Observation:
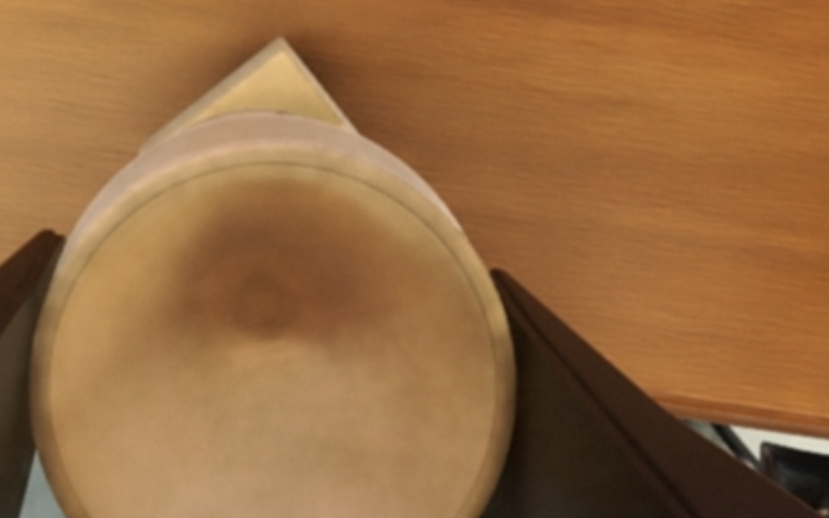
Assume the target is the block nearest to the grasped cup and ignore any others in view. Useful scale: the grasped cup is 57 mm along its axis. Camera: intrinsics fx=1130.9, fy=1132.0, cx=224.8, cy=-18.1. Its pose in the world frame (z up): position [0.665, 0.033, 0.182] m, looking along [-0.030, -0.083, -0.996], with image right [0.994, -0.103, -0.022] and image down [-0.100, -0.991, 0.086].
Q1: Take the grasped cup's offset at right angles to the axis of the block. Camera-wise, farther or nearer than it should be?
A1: Farther
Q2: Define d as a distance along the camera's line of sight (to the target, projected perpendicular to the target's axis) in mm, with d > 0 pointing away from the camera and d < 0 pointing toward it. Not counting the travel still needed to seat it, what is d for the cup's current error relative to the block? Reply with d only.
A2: 8.3
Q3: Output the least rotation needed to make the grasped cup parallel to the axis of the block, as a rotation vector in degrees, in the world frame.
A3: [5, -2, 0]
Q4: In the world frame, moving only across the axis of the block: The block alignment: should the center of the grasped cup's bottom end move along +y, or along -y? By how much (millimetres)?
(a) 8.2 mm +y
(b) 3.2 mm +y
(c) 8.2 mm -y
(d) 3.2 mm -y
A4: a
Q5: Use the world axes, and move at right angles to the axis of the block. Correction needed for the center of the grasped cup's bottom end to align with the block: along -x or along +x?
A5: +x
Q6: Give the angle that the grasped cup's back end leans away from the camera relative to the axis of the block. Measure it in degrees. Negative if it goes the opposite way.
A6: -5
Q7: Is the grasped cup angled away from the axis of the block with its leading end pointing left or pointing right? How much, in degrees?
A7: Left, 1°
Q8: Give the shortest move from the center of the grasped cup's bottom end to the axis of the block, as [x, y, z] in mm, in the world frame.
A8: [2.2, 8.2, 0.0]
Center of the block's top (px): (266, 181)
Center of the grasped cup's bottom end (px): (257, 250)
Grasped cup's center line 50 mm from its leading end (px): (269, 367)
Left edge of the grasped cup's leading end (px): (114, 255)
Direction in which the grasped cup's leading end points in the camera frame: [0.00, 0.00, 1.00]
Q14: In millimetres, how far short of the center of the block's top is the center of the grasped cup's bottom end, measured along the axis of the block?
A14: Hard to tell when looking along the axis: roughly 0 to 14 mm. A side view would help.
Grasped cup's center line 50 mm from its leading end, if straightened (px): (260, 410)
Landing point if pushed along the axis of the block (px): (256, 236)
